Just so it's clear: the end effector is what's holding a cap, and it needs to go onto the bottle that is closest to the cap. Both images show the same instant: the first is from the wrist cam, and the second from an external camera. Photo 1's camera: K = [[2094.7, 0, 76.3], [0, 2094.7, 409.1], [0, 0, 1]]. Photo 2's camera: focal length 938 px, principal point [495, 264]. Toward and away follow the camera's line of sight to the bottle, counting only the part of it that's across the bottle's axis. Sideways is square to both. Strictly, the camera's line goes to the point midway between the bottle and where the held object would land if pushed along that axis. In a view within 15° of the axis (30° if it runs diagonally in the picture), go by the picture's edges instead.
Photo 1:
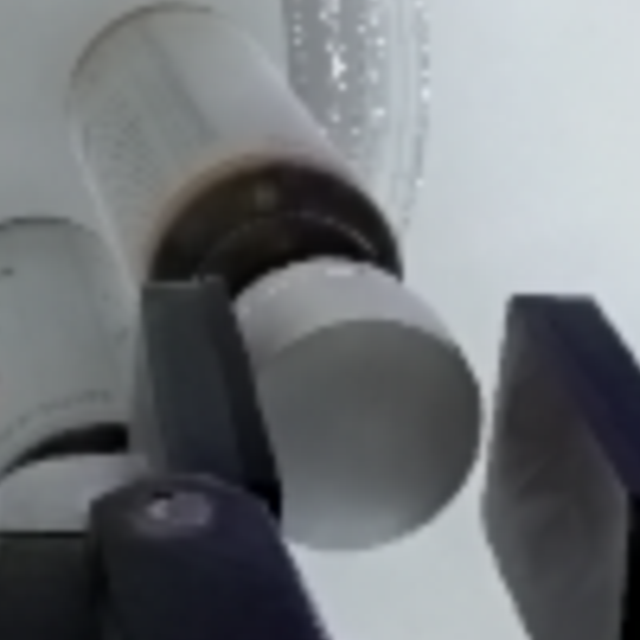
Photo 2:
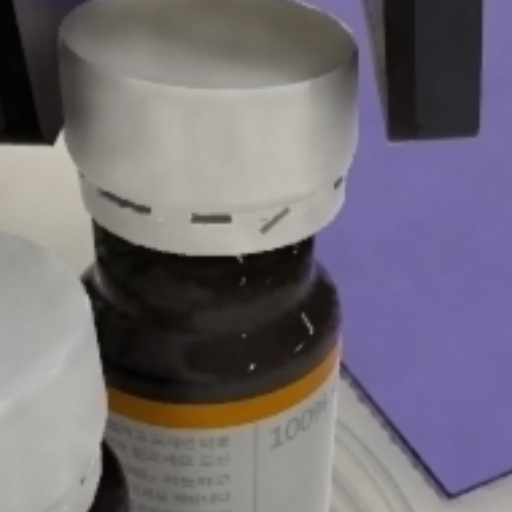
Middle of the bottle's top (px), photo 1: [298, 333]
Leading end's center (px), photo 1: [318, 370]
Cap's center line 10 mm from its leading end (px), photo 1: [346, 420]
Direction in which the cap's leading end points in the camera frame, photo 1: [-0.12, -0.43, 0.90]
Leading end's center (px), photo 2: [217, 187]
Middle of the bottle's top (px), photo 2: [207, 213]
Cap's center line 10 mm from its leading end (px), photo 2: [215, 73]
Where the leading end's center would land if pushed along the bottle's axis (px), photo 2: [218, 225]
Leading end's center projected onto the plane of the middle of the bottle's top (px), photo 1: [309, 353]
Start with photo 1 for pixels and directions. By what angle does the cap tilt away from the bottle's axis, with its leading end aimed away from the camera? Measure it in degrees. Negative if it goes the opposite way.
0
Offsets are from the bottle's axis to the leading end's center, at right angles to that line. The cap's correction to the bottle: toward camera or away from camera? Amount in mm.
Toward camera, 2.2 mm.
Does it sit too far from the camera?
Yes.
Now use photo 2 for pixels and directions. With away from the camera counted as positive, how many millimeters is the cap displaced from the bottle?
-2.0 mm
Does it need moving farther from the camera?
Yes.
